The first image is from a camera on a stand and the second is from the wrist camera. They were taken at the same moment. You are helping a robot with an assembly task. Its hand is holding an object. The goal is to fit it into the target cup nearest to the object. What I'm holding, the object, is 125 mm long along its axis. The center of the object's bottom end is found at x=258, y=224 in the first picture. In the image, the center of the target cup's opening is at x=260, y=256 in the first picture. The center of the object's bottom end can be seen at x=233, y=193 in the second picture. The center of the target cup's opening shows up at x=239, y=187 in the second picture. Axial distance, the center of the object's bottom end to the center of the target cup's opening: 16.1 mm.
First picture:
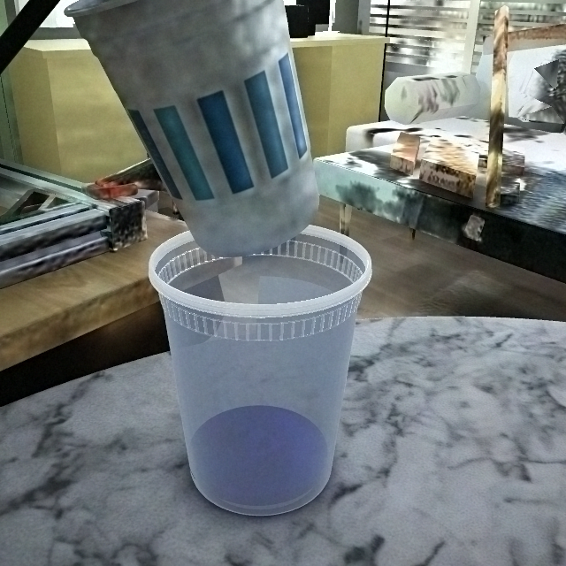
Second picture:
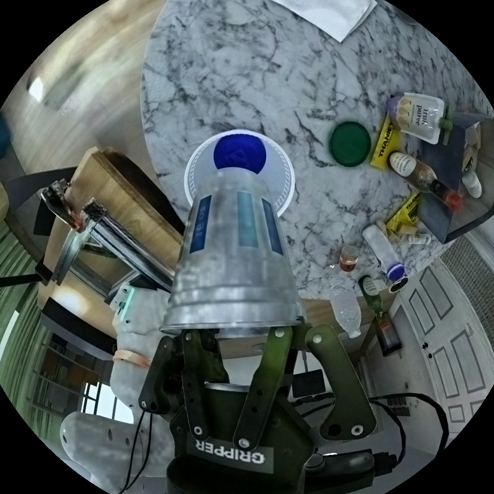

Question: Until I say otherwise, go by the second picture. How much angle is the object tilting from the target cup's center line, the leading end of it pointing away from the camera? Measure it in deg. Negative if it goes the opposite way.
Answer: -18.2

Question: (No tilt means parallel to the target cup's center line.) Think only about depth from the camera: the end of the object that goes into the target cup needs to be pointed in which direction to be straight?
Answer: Away from the camera

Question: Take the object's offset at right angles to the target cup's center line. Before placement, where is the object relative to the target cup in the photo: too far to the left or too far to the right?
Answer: It's too far to the left.

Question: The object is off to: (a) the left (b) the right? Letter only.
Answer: a

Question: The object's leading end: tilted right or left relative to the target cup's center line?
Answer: left

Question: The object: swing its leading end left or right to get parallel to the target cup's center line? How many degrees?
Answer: right, 2.6 deg
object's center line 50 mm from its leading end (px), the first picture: x=228, y=134
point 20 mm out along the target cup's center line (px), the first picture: x=260, y=220
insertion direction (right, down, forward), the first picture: [-0.02, 0.91, 0.42]
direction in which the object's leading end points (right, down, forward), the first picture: [0.27, 0.81, 0.51]
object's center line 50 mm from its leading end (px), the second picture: x=233, y=237
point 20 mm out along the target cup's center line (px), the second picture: x=239, y=195
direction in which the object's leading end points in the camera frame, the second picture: [-0.05, -0.86, 0.50]
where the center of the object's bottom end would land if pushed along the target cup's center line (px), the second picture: x=233, y=186
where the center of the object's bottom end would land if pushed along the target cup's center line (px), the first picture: x=258, y=252

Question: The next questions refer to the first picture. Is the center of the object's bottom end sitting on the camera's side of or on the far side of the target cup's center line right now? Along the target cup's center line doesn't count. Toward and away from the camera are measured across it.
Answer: far side
